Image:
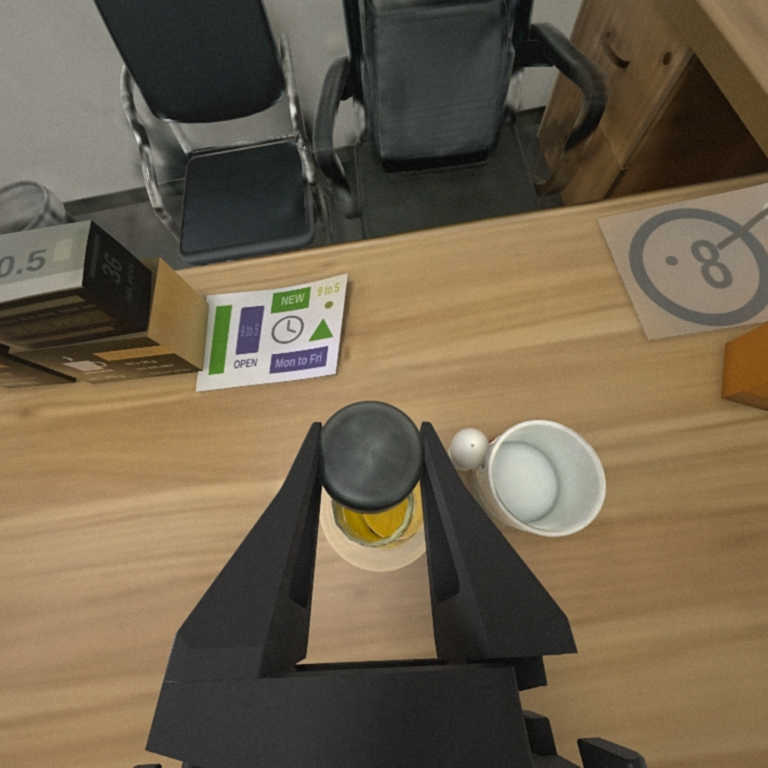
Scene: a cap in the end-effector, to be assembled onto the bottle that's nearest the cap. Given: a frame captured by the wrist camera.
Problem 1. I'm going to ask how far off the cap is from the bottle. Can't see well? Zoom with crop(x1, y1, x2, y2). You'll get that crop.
crop(230, 340, 460, 570)
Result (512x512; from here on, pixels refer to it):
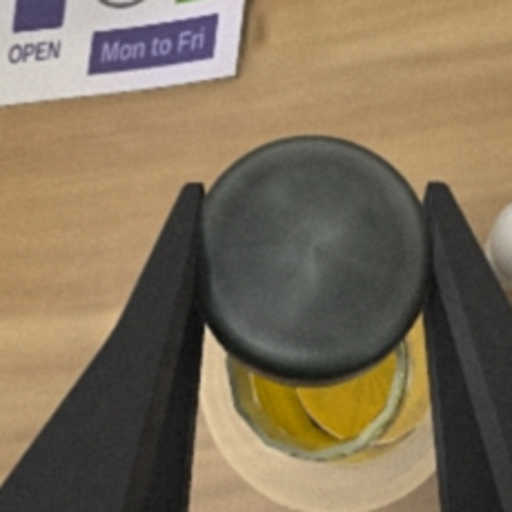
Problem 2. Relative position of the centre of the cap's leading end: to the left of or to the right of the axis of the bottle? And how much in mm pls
right, 1.4 mm
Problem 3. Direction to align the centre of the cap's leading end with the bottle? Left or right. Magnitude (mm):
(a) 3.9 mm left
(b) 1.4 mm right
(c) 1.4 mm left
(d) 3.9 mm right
c
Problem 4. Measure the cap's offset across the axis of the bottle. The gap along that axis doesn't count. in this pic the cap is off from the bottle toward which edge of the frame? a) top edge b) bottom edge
a
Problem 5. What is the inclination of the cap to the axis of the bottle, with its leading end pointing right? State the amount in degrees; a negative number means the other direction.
-7
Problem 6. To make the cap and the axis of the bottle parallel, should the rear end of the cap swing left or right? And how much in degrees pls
left, 7°
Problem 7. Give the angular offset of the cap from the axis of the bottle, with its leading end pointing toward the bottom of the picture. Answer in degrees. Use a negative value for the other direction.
5
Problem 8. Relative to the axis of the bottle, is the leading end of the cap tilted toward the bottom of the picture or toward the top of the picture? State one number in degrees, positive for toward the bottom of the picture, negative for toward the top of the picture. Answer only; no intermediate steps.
5
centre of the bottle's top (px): (313, 361)
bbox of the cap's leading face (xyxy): [196, 161, 422, 388]
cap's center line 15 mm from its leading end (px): (311, 249)
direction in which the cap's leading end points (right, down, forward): [-0.05, 0.41, 0.91]
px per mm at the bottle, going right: 5.0
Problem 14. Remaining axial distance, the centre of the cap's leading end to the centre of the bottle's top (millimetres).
Can't tell exactly when looking along the axis: roughly 14 to 31 mm. A look from the side would help.
